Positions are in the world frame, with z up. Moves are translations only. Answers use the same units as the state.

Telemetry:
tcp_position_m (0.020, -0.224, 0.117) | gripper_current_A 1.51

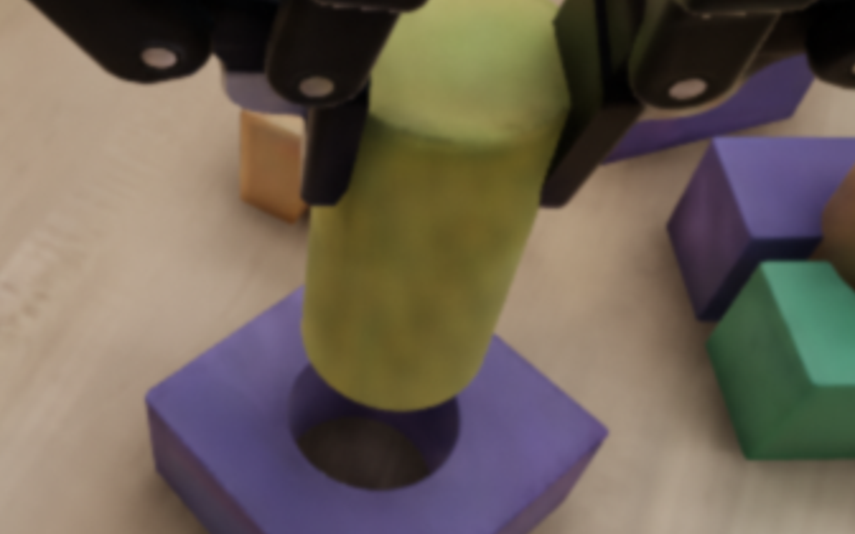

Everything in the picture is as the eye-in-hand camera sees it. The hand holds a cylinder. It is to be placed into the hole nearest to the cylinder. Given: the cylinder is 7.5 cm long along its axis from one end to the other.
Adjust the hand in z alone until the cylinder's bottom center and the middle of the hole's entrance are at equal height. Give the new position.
(0.020, -0.224, 0.090)

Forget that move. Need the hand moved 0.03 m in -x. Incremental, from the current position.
(-0.030, 0.000, 0.000)

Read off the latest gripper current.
1.51 A
